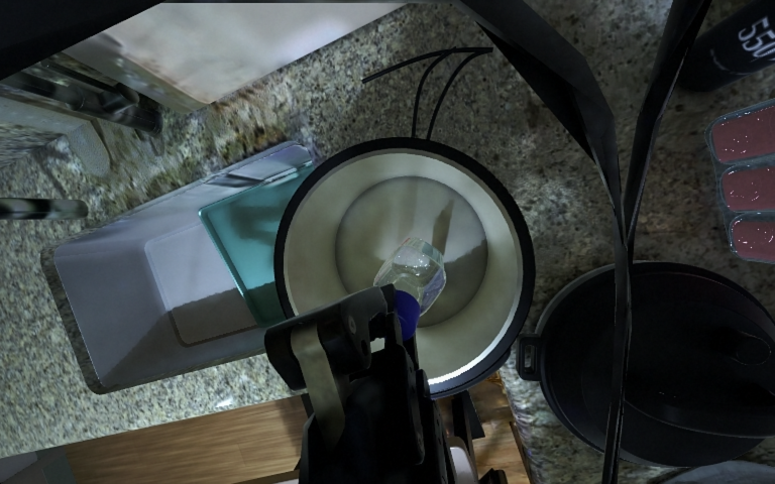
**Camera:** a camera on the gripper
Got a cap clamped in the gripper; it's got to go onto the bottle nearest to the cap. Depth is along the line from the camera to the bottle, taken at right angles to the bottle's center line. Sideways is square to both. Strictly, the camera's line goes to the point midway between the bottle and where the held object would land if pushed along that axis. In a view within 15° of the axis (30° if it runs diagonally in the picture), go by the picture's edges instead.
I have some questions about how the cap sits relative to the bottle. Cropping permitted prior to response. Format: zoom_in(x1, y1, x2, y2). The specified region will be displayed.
zoom_in(340, 260, 450, 370)
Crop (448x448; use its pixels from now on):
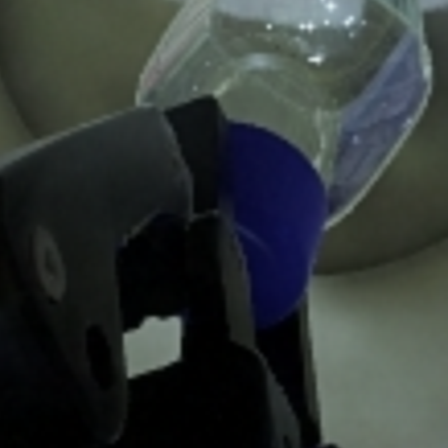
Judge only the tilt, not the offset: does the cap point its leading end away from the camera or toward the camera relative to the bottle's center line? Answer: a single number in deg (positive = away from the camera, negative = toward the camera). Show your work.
If it were straight, the cap would be seen about 21° from end-on
It's seen about 43° from end-on
Its tail end leans 43 - 21 = 22° away from the camera, so its leading end points toward the camera
Final answer: -22
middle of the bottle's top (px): (256, 147)
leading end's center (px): (239, 192)
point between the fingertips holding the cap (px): (207, 209)
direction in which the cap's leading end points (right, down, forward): [0.27, -0.45, 0.85]
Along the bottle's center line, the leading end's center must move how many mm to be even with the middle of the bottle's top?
Can't tell exactly at this size: roughly 20 to 43 mm. A closer look would settle it.
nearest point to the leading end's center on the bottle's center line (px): (238, 191)
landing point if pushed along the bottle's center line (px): (257, 148)
